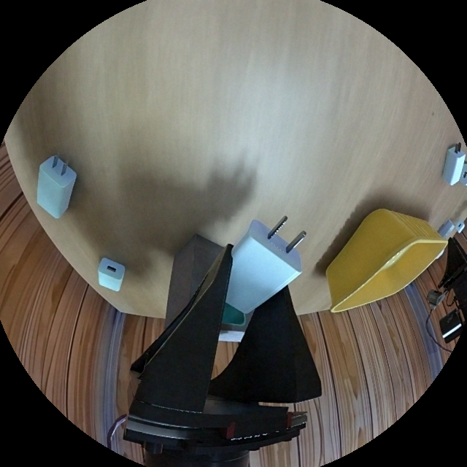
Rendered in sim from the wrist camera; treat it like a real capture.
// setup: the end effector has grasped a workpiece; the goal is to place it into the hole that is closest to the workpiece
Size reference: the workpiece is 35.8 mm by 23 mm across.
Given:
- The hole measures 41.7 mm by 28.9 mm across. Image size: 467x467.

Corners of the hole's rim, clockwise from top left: [204, 284], [241, 295], [244, 325], [203, 318]
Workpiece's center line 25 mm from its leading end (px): [252, 269]
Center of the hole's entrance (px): [225, 306]
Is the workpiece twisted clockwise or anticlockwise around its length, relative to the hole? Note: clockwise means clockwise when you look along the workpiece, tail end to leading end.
Clockwise
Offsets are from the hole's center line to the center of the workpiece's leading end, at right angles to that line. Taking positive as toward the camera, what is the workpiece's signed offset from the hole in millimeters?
+13 mm
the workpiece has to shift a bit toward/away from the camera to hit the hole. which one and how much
away, 13 mm
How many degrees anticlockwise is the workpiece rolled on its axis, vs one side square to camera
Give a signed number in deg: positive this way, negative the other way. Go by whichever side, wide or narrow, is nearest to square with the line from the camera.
18.6
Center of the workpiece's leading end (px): [230, 290]
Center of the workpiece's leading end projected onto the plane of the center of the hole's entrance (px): [209, 301]
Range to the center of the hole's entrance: 14.5 cm
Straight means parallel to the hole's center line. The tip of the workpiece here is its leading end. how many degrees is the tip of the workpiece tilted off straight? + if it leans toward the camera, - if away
-3.5°
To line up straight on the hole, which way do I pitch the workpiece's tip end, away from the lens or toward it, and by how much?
Toward the lens, 3.5°
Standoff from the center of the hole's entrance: 25 mm
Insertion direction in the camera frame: [-0.66, 0.55, 0.51]
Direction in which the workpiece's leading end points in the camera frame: [-0.53, 0.69, 0.50]
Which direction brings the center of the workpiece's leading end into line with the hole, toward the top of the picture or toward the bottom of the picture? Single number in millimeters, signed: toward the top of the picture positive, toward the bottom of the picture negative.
-9
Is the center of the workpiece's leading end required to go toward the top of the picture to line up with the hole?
No
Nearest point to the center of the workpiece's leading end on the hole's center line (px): [247, 296]
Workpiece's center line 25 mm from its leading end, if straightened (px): [258, 275]
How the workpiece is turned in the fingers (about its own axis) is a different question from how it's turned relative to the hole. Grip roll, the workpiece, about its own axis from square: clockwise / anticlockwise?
Clockwise
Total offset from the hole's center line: 16 mm
